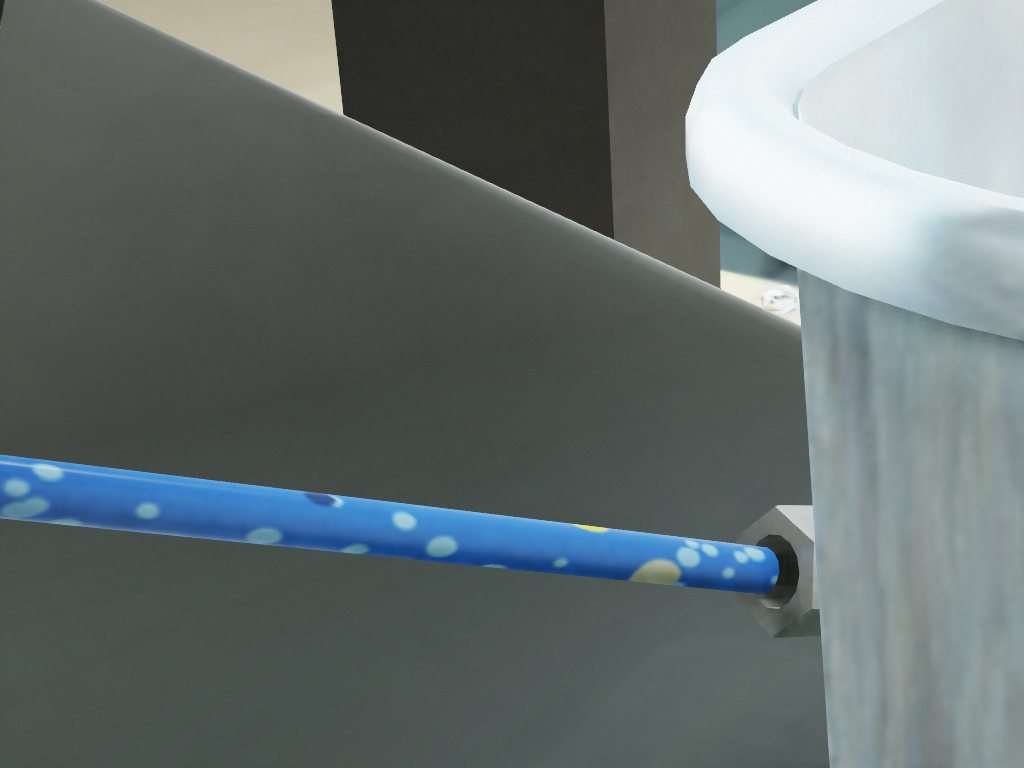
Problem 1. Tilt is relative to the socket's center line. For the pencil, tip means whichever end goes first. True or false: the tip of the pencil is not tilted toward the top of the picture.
True

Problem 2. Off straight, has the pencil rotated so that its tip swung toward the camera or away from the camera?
Away from the camera
